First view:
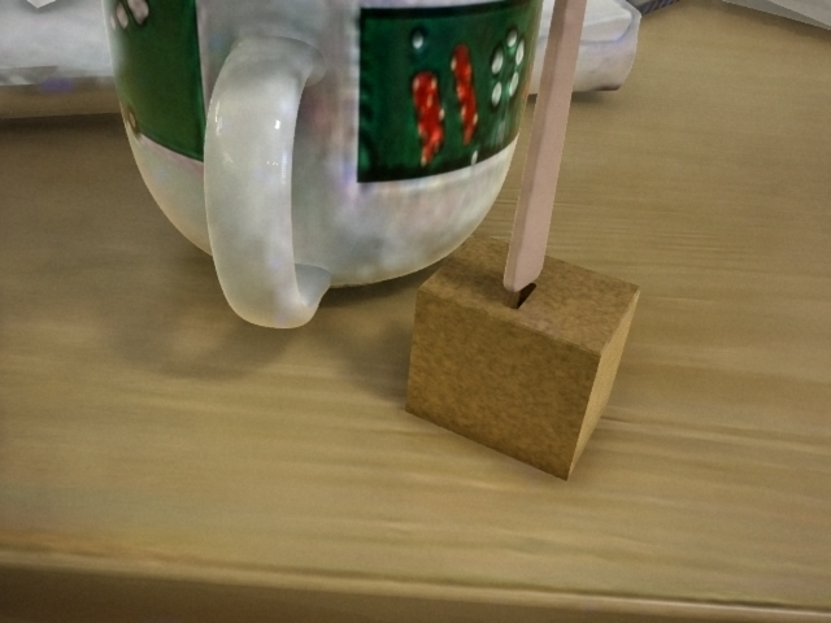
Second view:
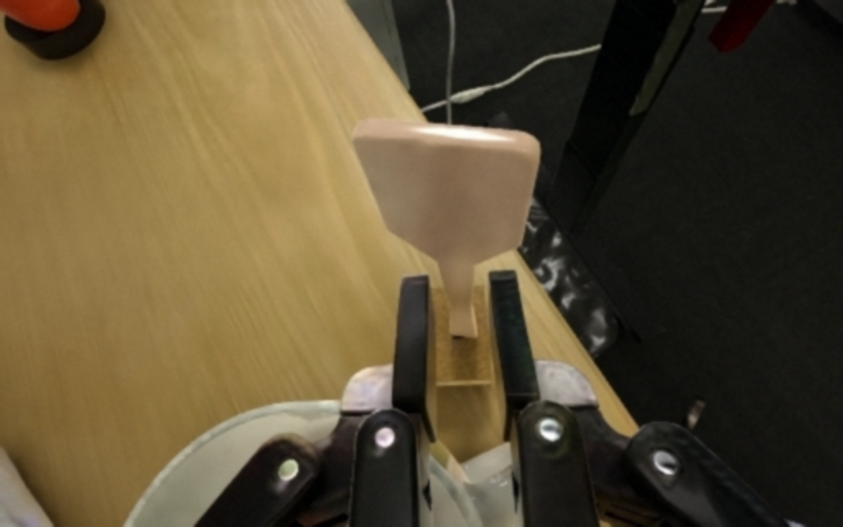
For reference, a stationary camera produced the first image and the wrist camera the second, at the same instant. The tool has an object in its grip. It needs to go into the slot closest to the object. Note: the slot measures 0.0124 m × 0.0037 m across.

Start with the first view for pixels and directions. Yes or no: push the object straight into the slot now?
No. Twist the object 12 degrees counterclockwise, as seen from its rear end. Then push it straight in.

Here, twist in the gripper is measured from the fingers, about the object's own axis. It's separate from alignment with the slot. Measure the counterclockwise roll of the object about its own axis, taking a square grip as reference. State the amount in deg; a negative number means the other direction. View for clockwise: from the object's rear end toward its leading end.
-12
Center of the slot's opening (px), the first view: (520, 294)
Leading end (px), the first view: (521, 284)
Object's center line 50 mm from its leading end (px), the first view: (562, 51)
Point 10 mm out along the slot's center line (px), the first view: (527, 255)
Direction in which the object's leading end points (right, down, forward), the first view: [-0.07, 0.81, 0.58]
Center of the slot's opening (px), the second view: (464, 334)
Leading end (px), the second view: (463, 333)
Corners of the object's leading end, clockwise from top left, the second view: (452, 327), (476, 331), (475, 338), (451, 334)
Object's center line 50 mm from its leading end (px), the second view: (461, 310)
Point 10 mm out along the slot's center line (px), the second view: (463, 330)
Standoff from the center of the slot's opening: 3 mm
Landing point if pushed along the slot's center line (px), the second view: (464, 334)
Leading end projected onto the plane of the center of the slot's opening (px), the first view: (519, 294)

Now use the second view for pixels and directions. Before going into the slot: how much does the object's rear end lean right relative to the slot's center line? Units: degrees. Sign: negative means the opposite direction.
+1
